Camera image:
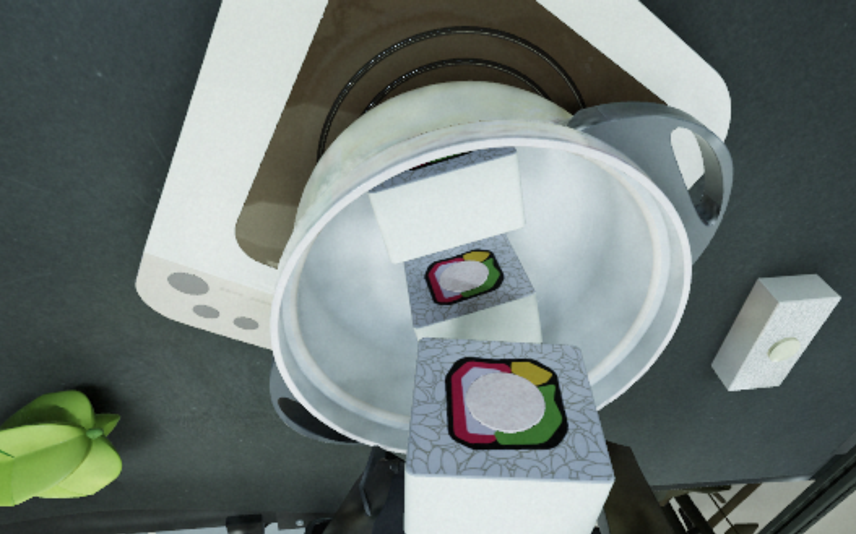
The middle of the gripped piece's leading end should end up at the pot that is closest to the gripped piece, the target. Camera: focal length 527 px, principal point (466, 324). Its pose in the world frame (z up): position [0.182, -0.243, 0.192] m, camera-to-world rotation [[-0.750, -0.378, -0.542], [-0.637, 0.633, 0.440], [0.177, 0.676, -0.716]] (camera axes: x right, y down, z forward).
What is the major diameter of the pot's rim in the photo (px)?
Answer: 414 px
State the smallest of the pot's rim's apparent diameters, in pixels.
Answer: 293 px
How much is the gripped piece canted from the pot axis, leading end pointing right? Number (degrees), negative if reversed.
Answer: 8
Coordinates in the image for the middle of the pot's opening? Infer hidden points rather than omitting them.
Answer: (490, 337)
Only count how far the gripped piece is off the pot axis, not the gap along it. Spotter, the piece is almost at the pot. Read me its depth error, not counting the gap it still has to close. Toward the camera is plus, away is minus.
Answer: +8.0 mm
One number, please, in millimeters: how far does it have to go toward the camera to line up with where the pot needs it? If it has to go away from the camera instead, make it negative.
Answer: -8.0 mm
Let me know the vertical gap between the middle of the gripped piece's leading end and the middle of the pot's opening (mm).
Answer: 19.4 mm
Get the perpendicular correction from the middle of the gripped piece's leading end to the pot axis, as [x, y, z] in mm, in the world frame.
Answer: [-7.3, 3.6, 0.0]
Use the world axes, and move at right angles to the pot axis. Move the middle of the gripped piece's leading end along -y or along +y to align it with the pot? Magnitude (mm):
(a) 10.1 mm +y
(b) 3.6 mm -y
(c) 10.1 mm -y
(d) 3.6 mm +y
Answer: d
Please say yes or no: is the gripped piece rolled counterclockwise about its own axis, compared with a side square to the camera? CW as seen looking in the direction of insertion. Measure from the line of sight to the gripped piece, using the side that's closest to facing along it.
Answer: no
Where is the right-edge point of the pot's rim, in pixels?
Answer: (684, 280)
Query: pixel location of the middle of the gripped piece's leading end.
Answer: (494, 373)
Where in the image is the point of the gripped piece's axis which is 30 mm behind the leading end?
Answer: (502, 481)
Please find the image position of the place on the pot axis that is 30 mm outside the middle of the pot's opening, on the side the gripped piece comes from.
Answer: (516, 425)
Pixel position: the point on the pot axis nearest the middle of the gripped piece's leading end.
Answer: (506, 391)
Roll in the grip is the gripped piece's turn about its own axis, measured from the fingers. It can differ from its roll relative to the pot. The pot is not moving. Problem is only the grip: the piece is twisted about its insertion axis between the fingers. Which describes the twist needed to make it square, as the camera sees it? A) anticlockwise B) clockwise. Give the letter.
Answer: A
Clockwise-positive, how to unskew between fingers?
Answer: -16°
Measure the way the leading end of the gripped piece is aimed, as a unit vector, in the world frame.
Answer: [-0.17, -0.06, -0.98]
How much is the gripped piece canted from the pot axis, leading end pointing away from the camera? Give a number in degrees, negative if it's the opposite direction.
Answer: 6
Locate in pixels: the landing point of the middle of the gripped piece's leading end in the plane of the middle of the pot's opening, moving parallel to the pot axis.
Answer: (479, 319)
